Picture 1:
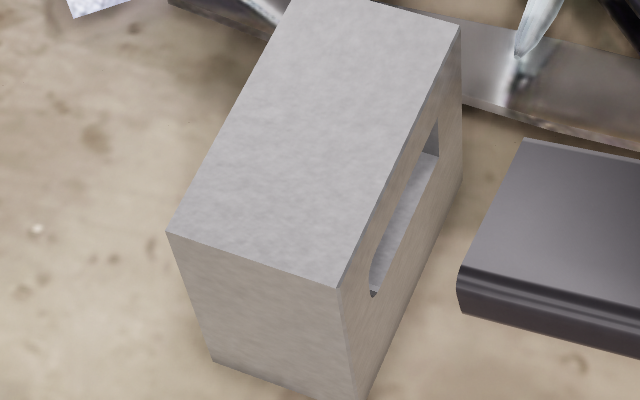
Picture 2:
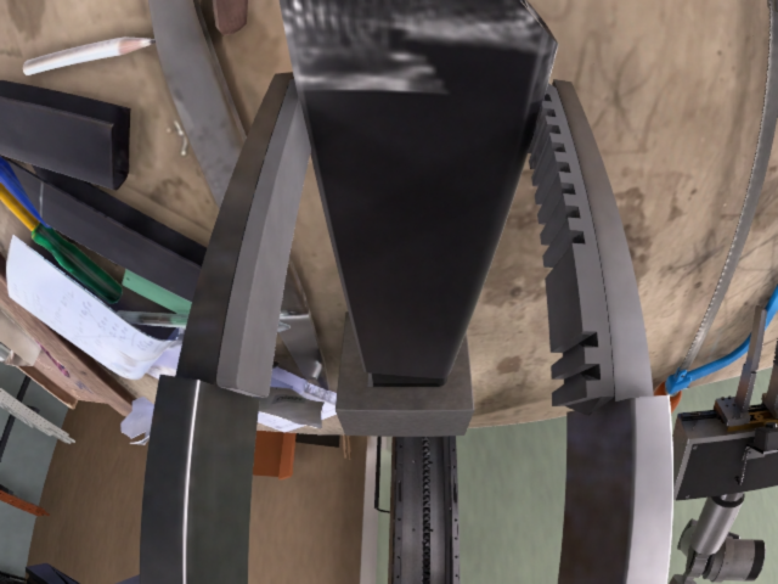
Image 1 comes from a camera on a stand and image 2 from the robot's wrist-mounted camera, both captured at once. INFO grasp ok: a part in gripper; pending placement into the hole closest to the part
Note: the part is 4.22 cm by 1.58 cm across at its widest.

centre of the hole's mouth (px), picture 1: [404, 210]
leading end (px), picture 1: [494, 228]
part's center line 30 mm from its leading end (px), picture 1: [624, 258]
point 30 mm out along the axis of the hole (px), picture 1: [528, 249]
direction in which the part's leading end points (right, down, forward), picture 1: [-0.87, -0.20, 0.44]
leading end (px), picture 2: [408, 361]
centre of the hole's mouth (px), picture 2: [407, 373]
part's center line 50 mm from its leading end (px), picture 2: [411, 316]
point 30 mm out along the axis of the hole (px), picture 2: [408, 343]
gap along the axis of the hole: 21.9 mm
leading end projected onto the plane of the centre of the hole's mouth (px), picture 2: [408, 381]
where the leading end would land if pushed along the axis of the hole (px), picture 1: [403, 200]
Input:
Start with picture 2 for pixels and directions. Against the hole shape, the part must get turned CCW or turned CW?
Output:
CCW
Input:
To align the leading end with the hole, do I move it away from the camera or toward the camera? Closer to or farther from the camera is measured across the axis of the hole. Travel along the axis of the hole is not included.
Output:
away
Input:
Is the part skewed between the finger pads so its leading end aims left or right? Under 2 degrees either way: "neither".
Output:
neither
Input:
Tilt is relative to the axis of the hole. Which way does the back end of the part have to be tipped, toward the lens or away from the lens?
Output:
Away from the lens
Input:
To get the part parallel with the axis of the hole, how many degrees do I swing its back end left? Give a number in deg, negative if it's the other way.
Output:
1.2
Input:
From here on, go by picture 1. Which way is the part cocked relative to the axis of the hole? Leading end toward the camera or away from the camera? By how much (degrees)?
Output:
away, 10.1 degrees
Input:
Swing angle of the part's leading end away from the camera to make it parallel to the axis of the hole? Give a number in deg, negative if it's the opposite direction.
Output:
-10.1
